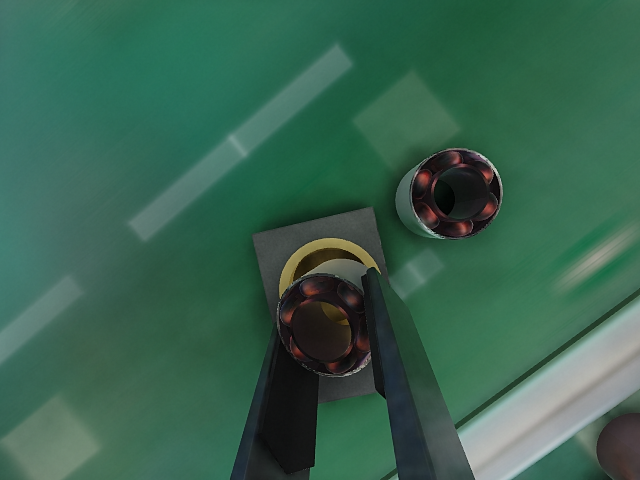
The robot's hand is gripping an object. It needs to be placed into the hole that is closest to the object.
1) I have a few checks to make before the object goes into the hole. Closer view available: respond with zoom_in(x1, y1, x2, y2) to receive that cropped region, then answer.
zoom_in(210, 190, 420, 400)
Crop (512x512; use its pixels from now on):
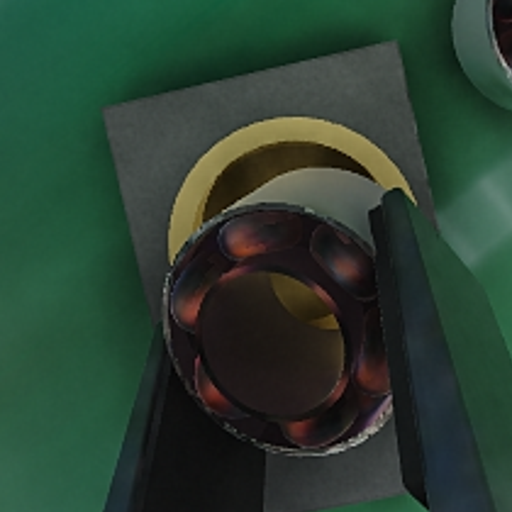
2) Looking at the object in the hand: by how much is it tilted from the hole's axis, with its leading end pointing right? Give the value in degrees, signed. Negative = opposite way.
+16.4
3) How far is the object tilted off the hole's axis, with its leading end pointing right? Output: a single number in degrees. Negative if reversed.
+16.4
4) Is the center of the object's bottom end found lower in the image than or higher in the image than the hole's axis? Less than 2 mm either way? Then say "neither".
lower
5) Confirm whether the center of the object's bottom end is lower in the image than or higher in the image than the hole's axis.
lower
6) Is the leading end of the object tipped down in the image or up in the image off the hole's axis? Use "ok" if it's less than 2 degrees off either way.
up
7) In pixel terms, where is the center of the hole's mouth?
(294, 244)
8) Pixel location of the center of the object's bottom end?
(326, 270)
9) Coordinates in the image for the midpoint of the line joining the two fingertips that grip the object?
(315, 308)
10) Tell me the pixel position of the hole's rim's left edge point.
(191, 243)
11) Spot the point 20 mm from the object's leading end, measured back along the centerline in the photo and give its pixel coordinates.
(299, 305)
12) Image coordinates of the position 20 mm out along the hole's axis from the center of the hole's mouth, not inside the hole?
(294, 265)
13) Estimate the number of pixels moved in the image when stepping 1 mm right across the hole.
4.5
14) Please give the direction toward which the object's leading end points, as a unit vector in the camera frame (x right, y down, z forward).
[0.32, -0.13, 0.94]
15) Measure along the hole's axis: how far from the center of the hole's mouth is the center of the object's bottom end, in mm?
Unclear from nearly end-on: roughly 4 to 21 mm. A look from the side would help.
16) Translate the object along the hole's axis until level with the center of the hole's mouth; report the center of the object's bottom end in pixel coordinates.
(324, 262)
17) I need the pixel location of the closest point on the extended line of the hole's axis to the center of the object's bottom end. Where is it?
(294, 251)
